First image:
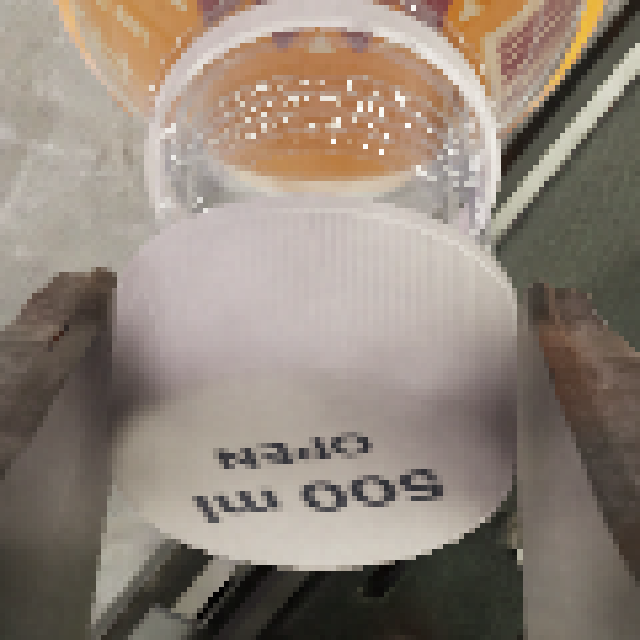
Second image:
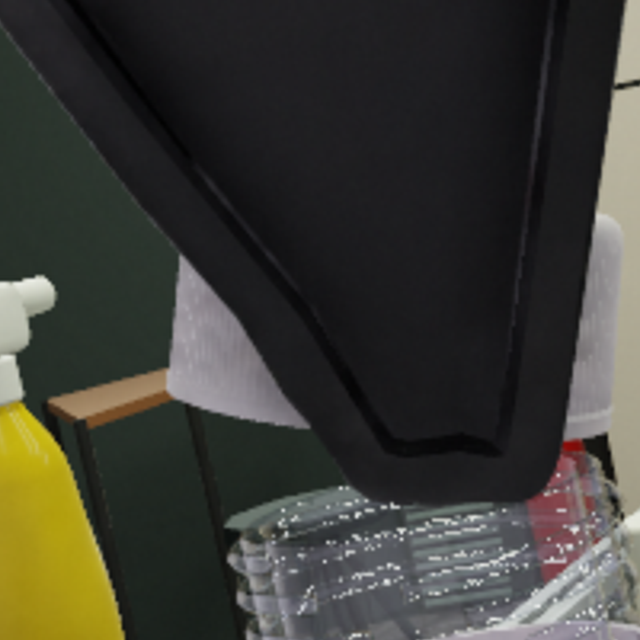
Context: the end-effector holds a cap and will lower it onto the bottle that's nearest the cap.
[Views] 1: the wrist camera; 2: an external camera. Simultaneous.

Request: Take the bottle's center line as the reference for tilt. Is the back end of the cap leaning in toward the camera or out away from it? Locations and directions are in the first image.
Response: away

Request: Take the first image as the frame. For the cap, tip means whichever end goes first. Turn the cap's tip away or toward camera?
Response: away
